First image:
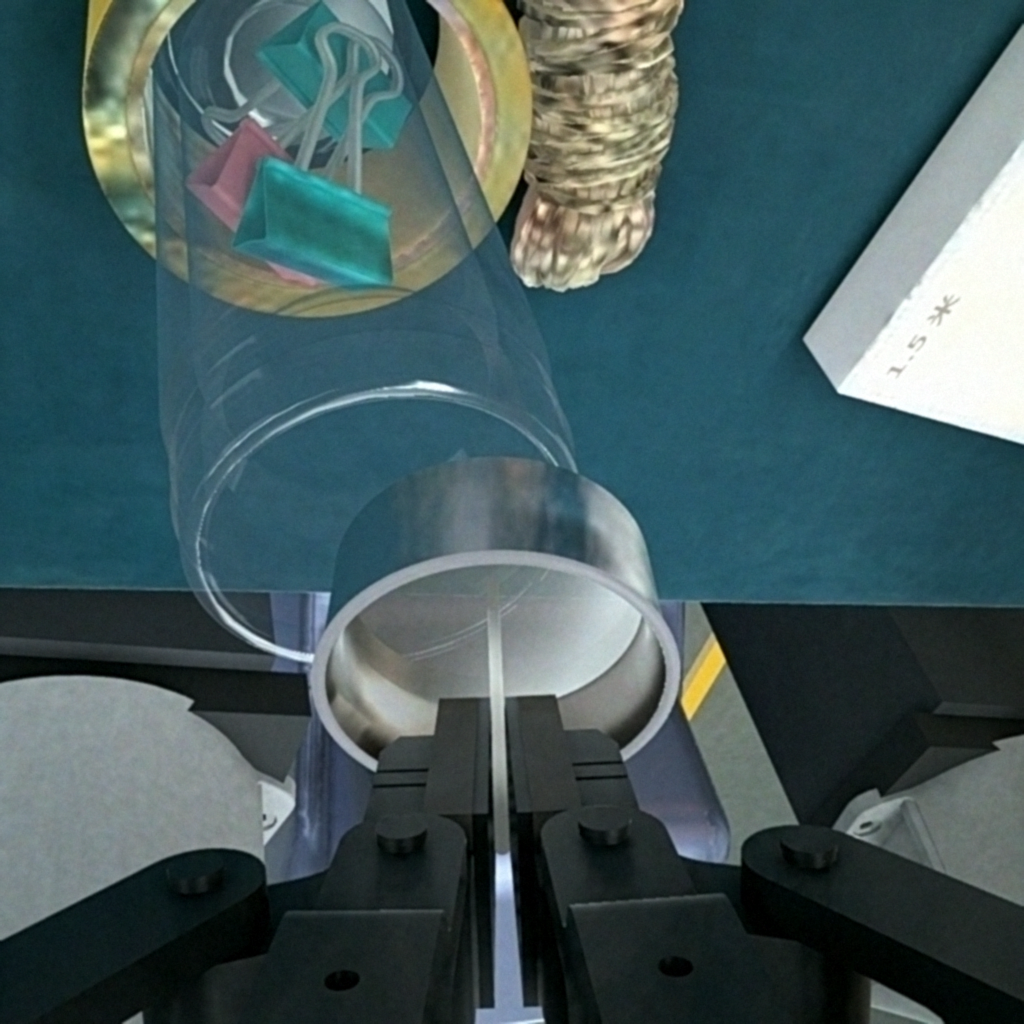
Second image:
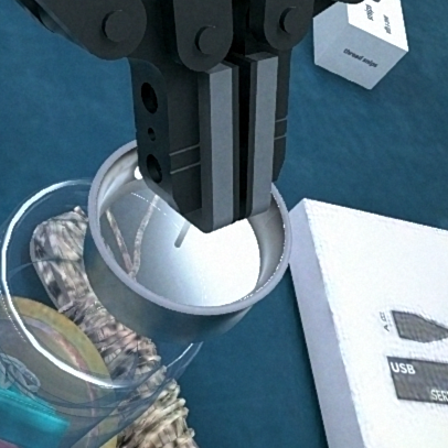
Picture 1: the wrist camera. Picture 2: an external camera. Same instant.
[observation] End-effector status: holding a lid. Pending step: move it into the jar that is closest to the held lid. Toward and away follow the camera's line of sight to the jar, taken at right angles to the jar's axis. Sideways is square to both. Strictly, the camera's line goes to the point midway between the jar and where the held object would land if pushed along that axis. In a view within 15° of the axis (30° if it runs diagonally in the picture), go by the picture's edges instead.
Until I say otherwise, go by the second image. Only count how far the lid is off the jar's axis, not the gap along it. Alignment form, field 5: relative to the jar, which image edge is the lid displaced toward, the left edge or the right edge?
Right edge
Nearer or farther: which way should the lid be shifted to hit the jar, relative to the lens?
Nearer
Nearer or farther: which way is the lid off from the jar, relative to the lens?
Farther
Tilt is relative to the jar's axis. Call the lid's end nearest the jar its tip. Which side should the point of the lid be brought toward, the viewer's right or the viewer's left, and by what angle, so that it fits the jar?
The viewer's left, 9°
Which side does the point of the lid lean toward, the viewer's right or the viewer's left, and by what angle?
The viewer's right, 9°
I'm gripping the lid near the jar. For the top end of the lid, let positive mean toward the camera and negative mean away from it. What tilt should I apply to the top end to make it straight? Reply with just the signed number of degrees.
-7
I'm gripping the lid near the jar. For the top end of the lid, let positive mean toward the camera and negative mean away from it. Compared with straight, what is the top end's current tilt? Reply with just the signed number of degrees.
7
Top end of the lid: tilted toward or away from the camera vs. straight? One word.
toward
